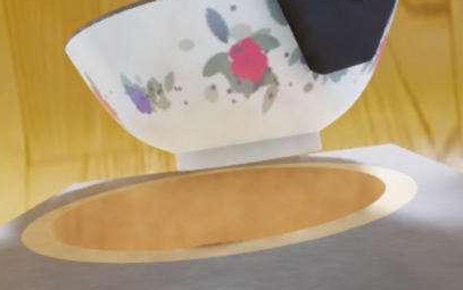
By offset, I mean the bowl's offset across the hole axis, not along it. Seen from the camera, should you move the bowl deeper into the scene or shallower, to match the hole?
Shallower
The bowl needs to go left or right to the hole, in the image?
Left
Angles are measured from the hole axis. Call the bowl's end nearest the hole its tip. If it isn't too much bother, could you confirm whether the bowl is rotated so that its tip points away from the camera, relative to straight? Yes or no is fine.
No
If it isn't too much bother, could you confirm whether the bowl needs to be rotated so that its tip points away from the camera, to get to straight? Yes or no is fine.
Yes
